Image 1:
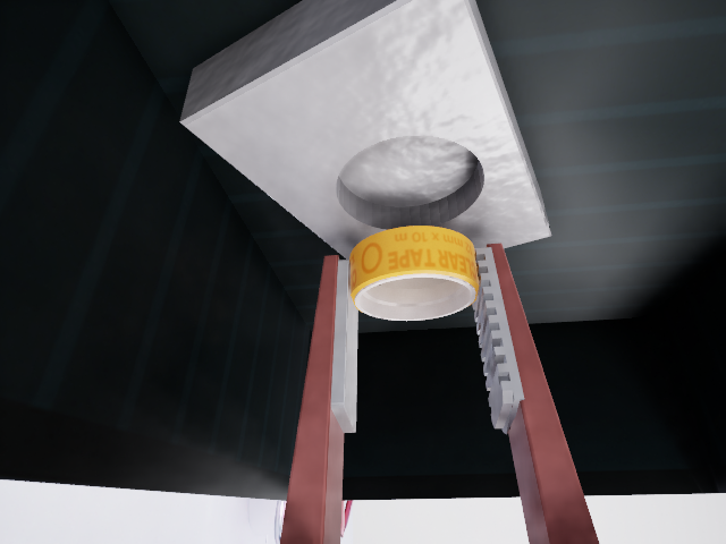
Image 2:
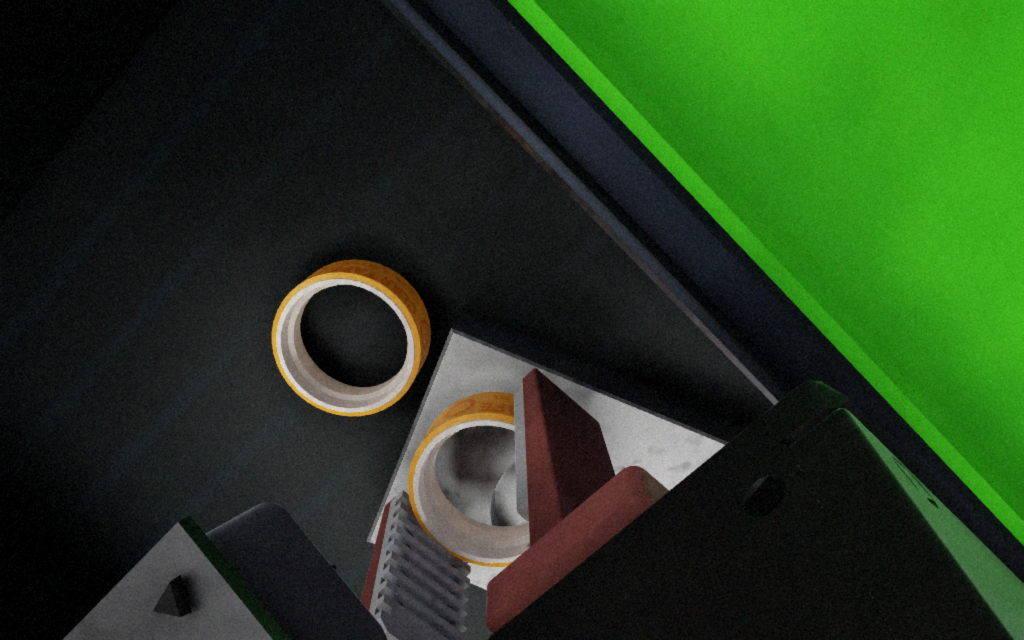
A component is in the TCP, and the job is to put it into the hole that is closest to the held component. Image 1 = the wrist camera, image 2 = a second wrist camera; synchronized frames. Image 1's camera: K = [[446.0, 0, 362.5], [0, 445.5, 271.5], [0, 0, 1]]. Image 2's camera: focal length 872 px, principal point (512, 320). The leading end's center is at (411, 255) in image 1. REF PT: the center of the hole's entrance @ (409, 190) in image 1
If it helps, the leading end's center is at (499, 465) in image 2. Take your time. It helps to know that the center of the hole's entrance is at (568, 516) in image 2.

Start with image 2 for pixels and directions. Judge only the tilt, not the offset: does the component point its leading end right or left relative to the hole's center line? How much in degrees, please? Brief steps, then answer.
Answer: Leading end at (499, 465)
10 mm back along its center line: (492, 485)
If it were straight, that would be at (494, 487)
The difference has a component of 1.8 px left
At about 4.84 px/mm, that's 1.8 / 4.84 = 0.4 mm
Its back end leans asin(0.4 / 10) = 2° that way, so its leading end points right
=> right, 2°
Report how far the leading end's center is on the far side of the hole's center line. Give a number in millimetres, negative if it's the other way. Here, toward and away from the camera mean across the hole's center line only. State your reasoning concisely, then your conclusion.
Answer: Image 2: leading end at (499, 465), hole at (568, 516)
Image 1: leading end at (411, 255), hole at (409, 190)
Let g be the gap along the axis, d the offset away from image 2's camera, and s the offset to the right in image 2
s ≈ -16.8 mm
In image 2 it looks -9.4 mm out along the axis: 0.5 g + 0.86 d + 0.07 s = -9.4
In image 1 it looks 18.0 mm out along the axis: 0.78 g - 0.36 d - 0.51 s = 18.0
Solving: g = 6.1 mm, d = -13.1 mm
=> -13.1
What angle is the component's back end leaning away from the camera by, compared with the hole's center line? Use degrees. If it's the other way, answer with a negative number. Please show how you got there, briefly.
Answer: Leading end at (499, 465)
10 mm back along its center line: (492, 485)
If it were straight, that would be at (494, 487)
The difference has a component of 1.3 px closer to the camera
At about 4.32 px/mm, that's 1.3 / 4.32 = 0.3 mm
Its back end leans asin(0.3 / 10) = 2° that way, so its leading end points farther from the camera
=> -2
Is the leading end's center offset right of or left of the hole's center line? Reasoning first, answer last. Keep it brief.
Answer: Leading end at (499, 465), hole at (568, 516)
Gap along the axis ≈ 6.1 mm
Pushed straight in, it lands at (502, 452)
Its miss has a component of 74.8 px left
Scale that way ≈ 4.44 px/mm
Offset = 74.8 / 4.44 = 16.8 mm
=> left
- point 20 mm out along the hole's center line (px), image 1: (414, 261)
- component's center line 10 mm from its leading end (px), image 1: (413, 288)
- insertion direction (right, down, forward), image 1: [-0.01, -0.88, 0.47]
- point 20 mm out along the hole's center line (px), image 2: (564, 566)
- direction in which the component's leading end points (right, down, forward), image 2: [0.13, -0.27, 0.95]
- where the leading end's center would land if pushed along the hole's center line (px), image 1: (409, 237)
